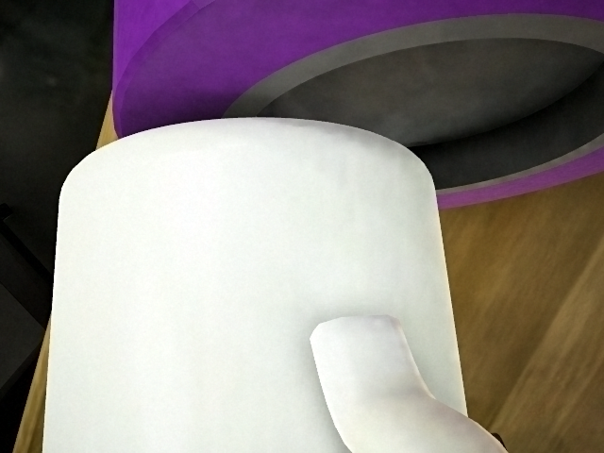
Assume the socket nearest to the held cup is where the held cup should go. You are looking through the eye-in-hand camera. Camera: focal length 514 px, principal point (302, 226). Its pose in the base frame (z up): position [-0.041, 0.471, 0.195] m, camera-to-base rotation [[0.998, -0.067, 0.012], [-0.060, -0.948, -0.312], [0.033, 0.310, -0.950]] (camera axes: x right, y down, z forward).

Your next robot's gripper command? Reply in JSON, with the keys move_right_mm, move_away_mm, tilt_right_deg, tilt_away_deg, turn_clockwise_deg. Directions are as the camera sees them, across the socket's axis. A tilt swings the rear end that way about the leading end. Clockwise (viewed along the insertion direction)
{"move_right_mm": 33.1, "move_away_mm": -0.5, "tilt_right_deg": 0, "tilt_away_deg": -1, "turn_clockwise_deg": 0}
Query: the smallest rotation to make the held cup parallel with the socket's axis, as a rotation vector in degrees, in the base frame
[-1, 0, 0]
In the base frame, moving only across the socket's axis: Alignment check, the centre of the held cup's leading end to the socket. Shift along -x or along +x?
+x
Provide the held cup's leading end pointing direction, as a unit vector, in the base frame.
[0.00, 0.87, -0.50]
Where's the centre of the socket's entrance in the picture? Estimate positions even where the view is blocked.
(426, 142)
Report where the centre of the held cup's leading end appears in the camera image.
(254, 175)
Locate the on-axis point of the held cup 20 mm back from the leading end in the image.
(259, 279)
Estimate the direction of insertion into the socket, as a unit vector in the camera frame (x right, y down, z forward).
[-0.07, -0.97, 0.23]
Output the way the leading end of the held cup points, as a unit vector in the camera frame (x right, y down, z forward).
[-0.06, -0.98, 0.21]
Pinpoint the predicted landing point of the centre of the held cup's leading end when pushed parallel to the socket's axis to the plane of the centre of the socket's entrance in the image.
(254, 160)
